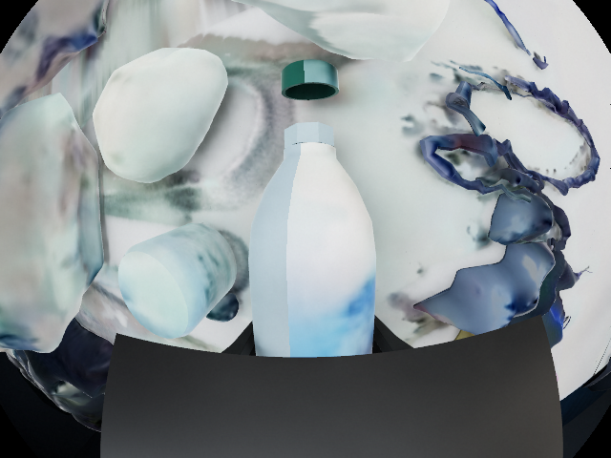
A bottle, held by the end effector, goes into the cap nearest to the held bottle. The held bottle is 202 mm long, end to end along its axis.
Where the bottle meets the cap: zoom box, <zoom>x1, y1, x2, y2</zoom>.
<zoom>170, 40, 440, 310</zoom>
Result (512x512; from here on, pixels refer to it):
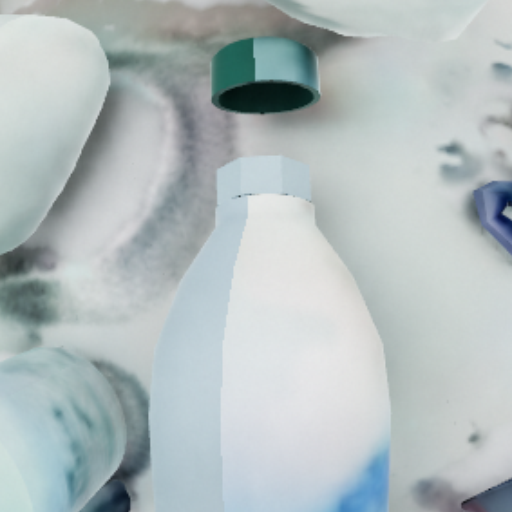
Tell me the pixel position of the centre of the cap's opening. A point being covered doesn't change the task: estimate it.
[266, 99]
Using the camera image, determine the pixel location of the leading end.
[263, 173]
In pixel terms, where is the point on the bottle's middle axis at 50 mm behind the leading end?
[268, 339]
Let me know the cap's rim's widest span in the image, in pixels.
96 px
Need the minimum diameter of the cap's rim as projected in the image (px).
31 px
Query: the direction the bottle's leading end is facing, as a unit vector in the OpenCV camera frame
[-0.02, -1.00, -0.02]
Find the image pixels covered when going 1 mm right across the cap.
3.2
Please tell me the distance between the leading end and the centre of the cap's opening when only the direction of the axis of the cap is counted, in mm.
25 mm
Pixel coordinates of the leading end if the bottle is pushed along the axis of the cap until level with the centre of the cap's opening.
[260, 96]
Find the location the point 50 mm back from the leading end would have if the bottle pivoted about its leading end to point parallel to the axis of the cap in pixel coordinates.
[270, 336]
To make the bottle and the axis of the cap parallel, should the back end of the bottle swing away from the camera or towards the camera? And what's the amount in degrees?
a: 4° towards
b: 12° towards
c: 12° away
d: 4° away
c
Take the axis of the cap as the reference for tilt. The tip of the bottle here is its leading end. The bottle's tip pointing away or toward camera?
away
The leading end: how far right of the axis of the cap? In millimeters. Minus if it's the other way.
-2
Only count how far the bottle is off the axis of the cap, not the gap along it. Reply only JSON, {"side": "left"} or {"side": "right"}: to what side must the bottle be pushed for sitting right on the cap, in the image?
{"side": "right"}
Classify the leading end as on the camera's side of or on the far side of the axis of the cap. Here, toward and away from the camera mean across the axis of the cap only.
camera's side
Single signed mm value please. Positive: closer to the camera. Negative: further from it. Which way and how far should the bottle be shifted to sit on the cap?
-3
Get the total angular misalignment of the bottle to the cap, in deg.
12°
